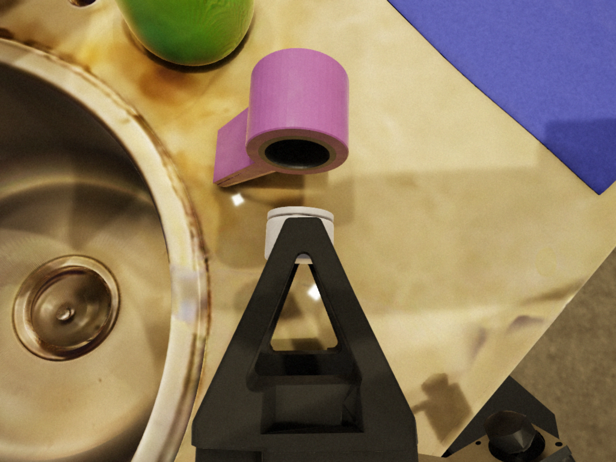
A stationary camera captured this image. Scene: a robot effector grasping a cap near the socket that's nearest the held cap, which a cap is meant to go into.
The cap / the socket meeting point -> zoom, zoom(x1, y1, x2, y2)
zoom(180, 120, 400, 340)
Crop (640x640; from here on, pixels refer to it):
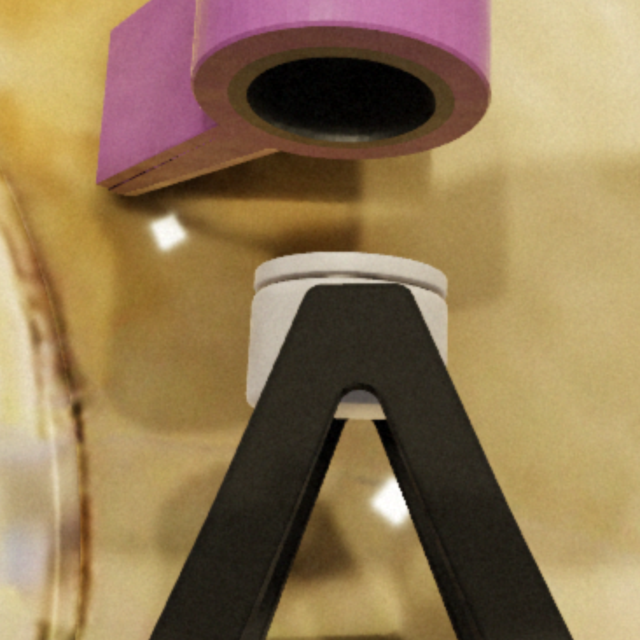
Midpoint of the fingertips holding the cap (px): (359, 310)
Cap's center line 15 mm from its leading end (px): (347, 370)
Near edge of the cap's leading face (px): (353, 251)
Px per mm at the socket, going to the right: 6.0
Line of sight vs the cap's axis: 76°
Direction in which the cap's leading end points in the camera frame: [0.03, -0.98, 0.19]
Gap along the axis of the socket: 30.1 mm
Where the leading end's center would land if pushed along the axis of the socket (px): (357, 102)
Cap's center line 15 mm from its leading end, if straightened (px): (347, 370)
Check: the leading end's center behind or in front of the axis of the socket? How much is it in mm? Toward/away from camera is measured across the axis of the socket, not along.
In front, 0.8 mm
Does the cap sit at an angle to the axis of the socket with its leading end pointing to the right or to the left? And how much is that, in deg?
0°
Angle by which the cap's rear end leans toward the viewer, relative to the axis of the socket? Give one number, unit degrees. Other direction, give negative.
0
